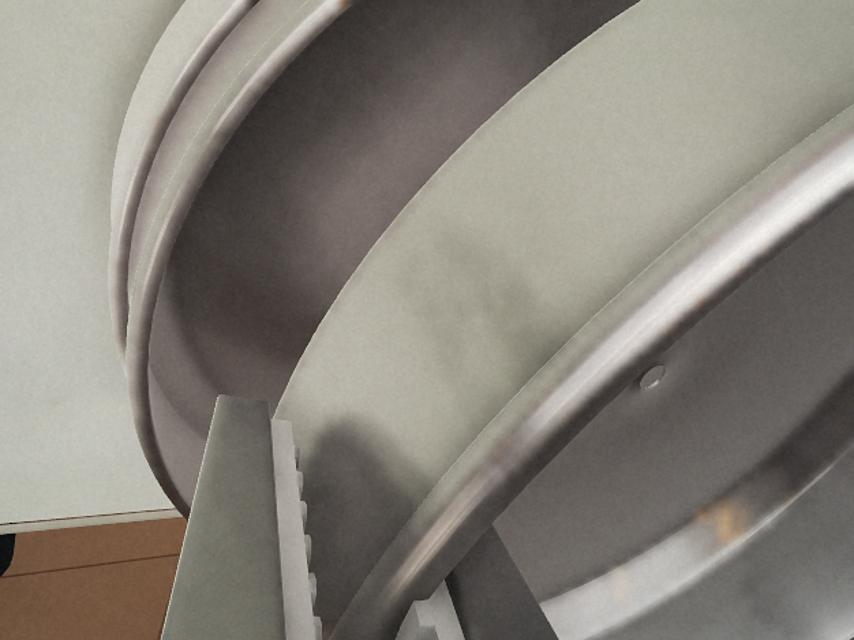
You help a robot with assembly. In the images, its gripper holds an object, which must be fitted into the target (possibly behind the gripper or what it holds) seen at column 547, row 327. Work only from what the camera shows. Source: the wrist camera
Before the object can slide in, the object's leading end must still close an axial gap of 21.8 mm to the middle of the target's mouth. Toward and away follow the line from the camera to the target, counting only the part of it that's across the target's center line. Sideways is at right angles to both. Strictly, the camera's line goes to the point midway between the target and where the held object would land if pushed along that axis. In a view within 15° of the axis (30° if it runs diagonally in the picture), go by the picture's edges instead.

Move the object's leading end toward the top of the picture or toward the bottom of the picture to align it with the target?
Down
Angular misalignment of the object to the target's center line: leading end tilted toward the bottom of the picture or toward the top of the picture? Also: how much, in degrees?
1° up
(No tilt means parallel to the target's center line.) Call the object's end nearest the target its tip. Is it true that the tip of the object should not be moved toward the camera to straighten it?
Yes
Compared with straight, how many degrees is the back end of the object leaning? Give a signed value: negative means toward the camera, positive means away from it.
+2°
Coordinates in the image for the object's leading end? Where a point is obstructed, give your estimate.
(646, 371)
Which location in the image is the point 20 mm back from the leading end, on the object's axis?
(728, 452)
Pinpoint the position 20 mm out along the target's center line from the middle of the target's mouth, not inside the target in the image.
(609, 391)
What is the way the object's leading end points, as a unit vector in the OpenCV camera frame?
[-0.43, -0.60, 0.67]
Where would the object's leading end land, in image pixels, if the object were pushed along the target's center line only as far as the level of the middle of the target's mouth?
(574, 304)
